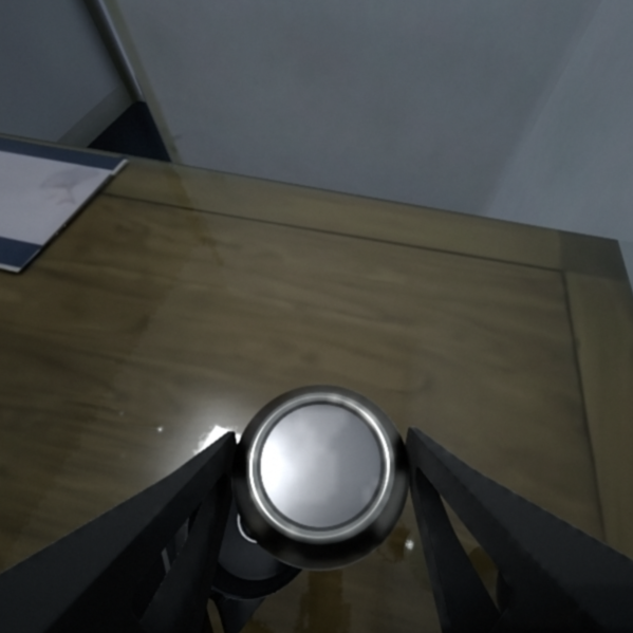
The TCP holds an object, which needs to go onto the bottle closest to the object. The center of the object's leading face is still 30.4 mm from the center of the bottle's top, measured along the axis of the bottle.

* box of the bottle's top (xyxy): [185, 448, 320, 600]
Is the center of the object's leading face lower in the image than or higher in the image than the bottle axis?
higher
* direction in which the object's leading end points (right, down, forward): [-0.02, 0.51, 0.86]
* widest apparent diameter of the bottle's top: 157 px
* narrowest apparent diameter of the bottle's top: 133 px
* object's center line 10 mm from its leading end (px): x=321, y=460
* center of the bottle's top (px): x=253, y=516
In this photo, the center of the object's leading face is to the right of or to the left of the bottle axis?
right
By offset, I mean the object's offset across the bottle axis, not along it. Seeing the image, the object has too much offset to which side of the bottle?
The right
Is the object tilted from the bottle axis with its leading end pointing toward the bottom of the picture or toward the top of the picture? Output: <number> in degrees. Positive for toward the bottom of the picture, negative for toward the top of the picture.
4
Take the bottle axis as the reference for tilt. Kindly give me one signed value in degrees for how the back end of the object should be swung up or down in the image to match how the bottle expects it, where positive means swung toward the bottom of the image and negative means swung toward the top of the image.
+4°
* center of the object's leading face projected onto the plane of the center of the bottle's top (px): x=322, y=476
